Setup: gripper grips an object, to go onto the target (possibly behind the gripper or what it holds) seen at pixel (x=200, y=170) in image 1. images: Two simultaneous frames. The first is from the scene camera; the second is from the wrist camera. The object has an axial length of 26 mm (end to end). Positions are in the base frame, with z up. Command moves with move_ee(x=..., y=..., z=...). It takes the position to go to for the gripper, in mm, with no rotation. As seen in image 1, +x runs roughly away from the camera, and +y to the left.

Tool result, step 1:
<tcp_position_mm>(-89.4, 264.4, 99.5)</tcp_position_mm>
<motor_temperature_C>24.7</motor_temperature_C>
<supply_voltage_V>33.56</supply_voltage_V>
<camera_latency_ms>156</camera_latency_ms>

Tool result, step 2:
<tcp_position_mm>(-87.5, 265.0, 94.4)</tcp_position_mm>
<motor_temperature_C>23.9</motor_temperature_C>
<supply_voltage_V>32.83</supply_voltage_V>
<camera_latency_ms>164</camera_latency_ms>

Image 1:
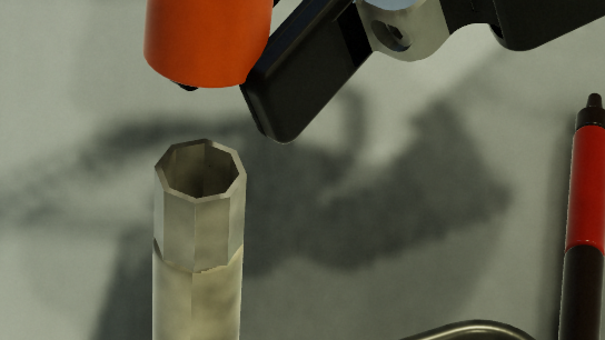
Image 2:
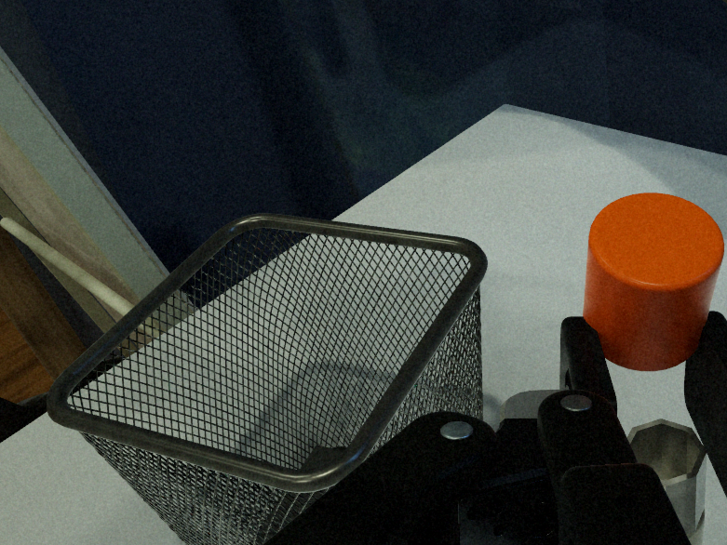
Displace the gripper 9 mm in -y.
move_ee(x=-87.5, y=256.0, z=94.4)
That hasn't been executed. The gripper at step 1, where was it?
(-89.4, 264.4, 99.5)
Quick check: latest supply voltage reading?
32.83 V
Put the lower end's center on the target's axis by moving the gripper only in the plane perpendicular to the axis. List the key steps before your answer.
Now at (-87.5, 265.0, 94.4)
Move by (4.7, 0.4, 0.0)
x: -87.5 + 4.7 = -82.8
y: 265.0 + 0.4 = 265.4
z: 94.4 + 0.0 = 94.4
=> move_ee(x=-82.8, y=265.4, z=94.4)
